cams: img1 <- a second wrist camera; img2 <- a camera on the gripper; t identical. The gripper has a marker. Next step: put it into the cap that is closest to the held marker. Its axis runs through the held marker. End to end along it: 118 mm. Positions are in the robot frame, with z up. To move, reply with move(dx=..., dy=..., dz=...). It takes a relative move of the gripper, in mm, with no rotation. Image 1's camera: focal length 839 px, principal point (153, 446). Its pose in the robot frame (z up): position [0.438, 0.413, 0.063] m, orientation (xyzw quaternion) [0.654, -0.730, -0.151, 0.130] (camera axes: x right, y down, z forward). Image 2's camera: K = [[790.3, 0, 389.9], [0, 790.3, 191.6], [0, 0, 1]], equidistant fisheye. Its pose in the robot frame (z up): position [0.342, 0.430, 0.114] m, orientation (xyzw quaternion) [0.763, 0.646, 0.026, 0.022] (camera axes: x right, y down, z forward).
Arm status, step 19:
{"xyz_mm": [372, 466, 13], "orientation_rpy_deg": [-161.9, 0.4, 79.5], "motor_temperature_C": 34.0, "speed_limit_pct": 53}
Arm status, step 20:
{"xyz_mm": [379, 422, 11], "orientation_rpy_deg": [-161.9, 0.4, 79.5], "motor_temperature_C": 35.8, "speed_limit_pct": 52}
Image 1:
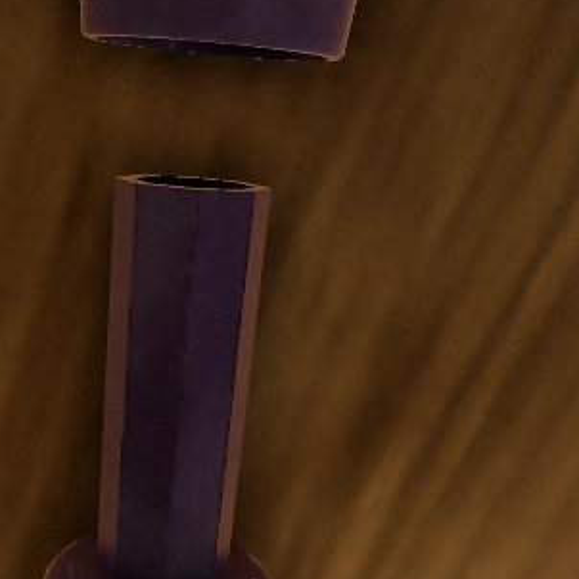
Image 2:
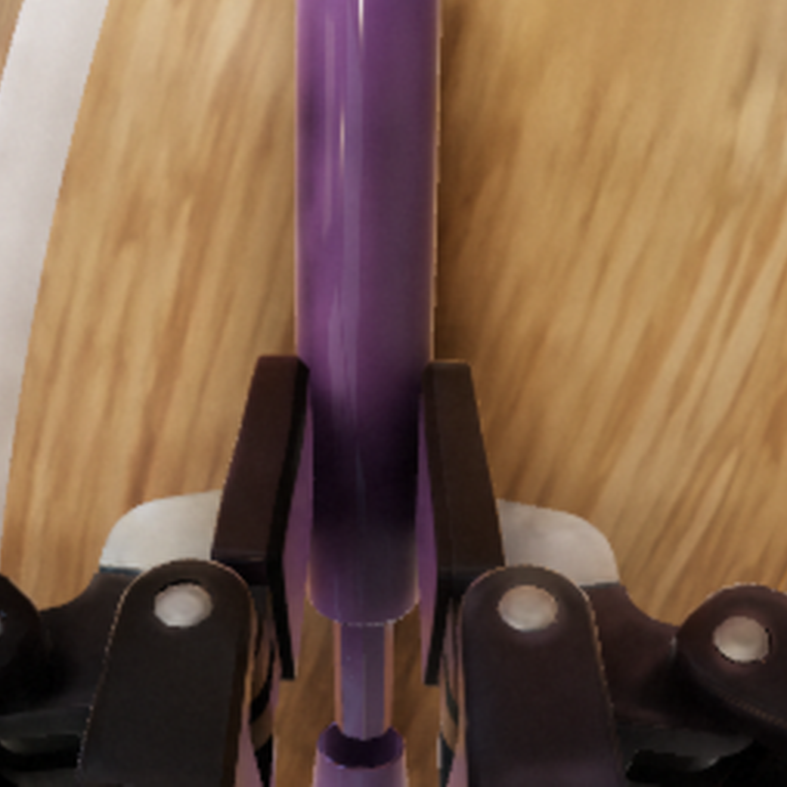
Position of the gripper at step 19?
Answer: [372, 466, 13]
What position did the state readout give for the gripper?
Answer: [379, 422, 11]
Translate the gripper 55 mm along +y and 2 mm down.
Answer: move(dx=0, dy=55, dz=-2)
